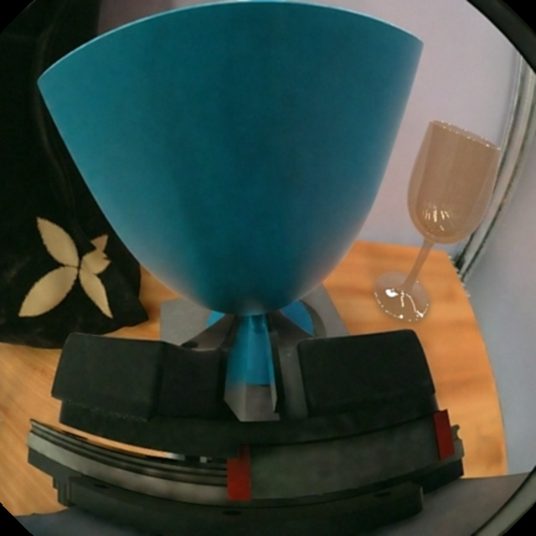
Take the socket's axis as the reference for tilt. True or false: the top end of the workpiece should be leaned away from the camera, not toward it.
True
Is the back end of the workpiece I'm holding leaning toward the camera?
Yes.
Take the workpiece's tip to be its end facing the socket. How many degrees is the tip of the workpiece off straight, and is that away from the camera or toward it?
9°, away from the camera
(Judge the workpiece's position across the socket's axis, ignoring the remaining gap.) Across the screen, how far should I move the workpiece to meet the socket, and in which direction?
9.1 mm to the right
